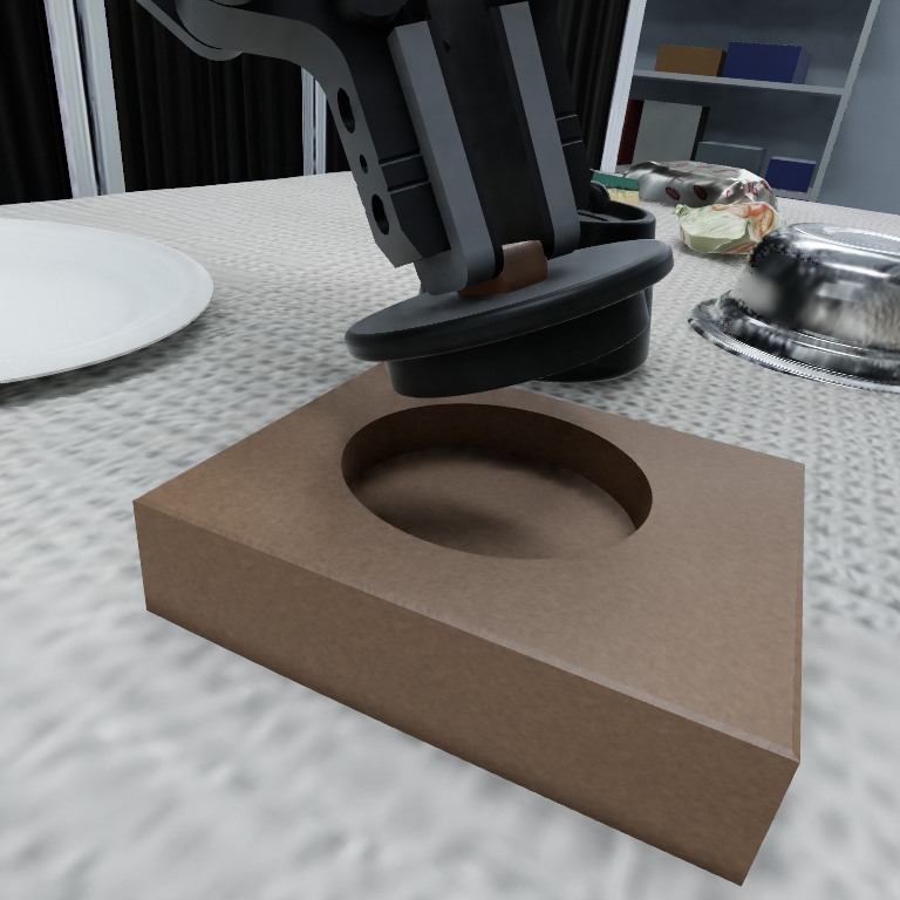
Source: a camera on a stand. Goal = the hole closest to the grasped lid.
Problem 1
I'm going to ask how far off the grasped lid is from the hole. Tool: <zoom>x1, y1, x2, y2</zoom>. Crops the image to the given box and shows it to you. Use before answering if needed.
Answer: <zoom>210, 280, 710, 780</zoom>
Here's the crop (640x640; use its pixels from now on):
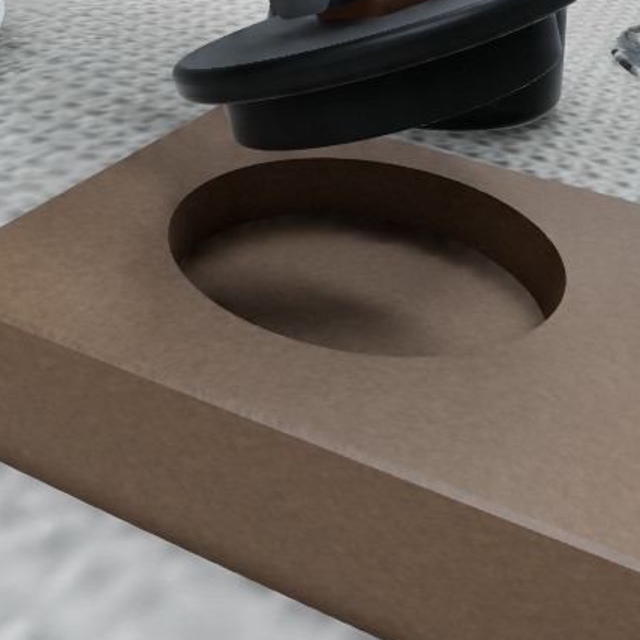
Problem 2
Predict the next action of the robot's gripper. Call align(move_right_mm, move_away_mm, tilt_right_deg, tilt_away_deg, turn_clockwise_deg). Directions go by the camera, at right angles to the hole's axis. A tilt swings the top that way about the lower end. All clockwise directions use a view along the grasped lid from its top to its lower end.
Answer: align(-0.8, -2.7, 22, -6, 0)
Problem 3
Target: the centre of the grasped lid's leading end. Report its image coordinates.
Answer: (393, 91)
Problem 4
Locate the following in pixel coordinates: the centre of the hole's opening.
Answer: (366, 238)
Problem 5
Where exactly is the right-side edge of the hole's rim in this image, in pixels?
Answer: (564, 267)
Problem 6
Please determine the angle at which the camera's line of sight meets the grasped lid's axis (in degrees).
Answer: 78
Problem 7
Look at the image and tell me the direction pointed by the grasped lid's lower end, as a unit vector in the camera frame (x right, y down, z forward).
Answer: [0.27, 0.91, 0.31]
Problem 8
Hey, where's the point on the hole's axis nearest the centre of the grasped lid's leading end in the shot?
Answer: (387, 97)
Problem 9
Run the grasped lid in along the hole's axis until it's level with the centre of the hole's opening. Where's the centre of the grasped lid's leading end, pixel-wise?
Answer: (372, 231)
